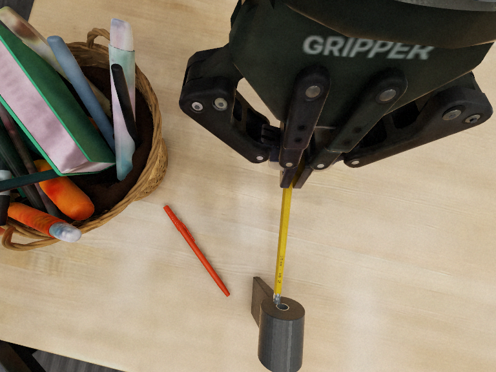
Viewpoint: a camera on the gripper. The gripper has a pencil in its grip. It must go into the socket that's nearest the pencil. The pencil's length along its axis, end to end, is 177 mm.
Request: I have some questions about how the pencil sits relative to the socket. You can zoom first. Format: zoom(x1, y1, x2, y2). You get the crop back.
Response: zoom(220, 250, 320, 350)
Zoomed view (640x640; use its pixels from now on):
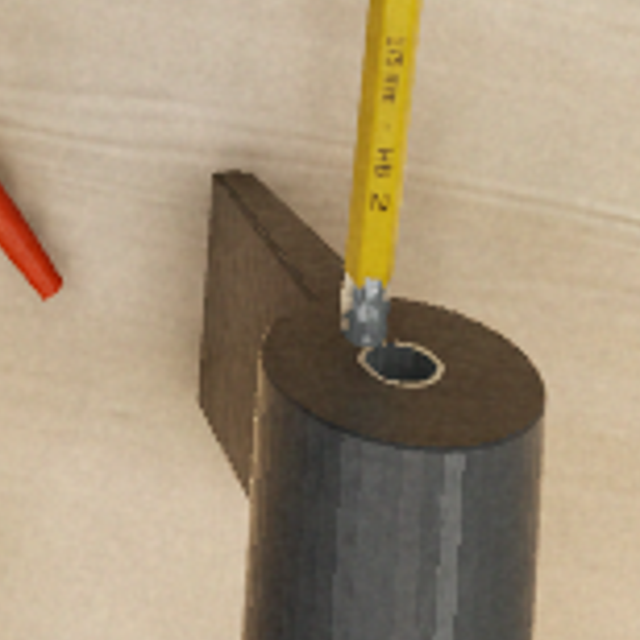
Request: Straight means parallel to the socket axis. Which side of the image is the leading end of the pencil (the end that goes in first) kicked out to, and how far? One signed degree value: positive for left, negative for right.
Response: 2°
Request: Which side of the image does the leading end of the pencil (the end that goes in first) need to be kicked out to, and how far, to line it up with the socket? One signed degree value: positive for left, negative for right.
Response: -2°
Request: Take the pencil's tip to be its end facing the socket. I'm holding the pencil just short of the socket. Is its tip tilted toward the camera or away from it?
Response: Away from the camera.
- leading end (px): (363, 327)
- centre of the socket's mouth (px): (400, 363)
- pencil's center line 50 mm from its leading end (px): (388, 75)
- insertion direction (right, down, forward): [-0.07, 1.00, -0.04]
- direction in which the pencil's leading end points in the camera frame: [-0.03, 0.95, 0.32]
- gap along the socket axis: 4.7 mm
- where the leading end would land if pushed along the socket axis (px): (362, 357)
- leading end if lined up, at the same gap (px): (402, 333)
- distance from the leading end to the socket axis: 6.2 mm
